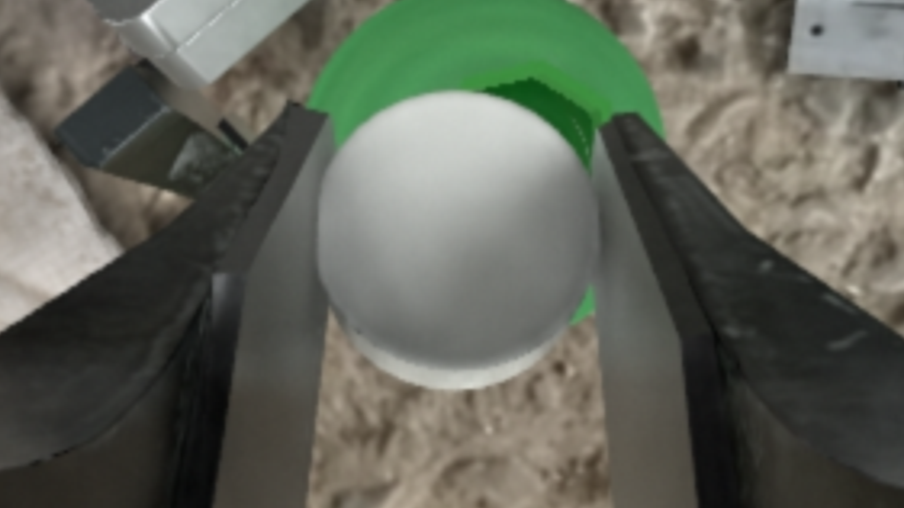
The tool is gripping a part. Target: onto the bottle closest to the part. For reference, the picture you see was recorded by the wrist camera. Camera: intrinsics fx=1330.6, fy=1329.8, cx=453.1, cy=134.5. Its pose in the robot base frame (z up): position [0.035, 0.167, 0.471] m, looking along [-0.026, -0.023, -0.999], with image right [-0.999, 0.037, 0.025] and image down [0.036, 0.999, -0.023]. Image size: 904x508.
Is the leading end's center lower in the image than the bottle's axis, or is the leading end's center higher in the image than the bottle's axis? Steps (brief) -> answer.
Leading end at [453, 258], bottle at [526, 161]
Gap along the axis ≈ 7.4 mm
Pushed straight on, it lands at [452, 253]
Its miss has a component of 92.3 px down in the image
Scale that way ≈ 8.4 px/mm
Offset = 92.3 / 8.4 = 11.0 mm
Final answer: Lower
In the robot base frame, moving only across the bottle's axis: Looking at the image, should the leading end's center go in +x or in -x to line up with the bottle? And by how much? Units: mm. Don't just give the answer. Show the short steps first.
Move right ≈ 8.8 mm, along [-1.00, 0.04, 0.00]
Move down in the image ≈ -11.0 mm, along [0.04, 1.00, 0.00]
x: 8.8 × -1.0 + -11.0 × 0.04 = -9.2 mm
Final answer: -x, 9.2 mm
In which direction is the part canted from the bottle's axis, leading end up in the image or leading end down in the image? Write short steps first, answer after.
Leading end at [453, 258]
10 mm back along its center line: [455, 236]
If it were straight, that would be at [456, 264]
The difference has a component of 28.1 px up in the image
At about 9.44 px/mm, that's 28.1 / 9.44 = 3.0 mm
Its rear end leans asin(3.0 / 10) = 17° that way, so its leading end points down in the image
Final answer: Down
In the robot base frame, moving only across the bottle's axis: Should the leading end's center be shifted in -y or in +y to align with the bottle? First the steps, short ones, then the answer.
Move right ≈ 8.8 mm, along [-1.00, 0.04, 0.00]
Move down in the image ≈ -11.0 mm, along [0.04, 1.00, 0.00]
y: 8.8 × 0.04 + -11.0 × 1.0 = -10.6 mm
Final answer: -y
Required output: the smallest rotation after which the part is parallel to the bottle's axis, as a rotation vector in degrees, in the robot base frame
[-17, 1, 0]
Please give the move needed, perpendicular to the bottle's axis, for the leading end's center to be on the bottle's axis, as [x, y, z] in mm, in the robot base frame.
[-9.2, -10.7, 0.0]
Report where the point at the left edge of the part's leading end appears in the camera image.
[321, 258]
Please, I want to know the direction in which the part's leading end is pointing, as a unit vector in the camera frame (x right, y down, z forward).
[-0.02, 0.32, 0.95]
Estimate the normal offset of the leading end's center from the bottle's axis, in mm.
14.1 mm
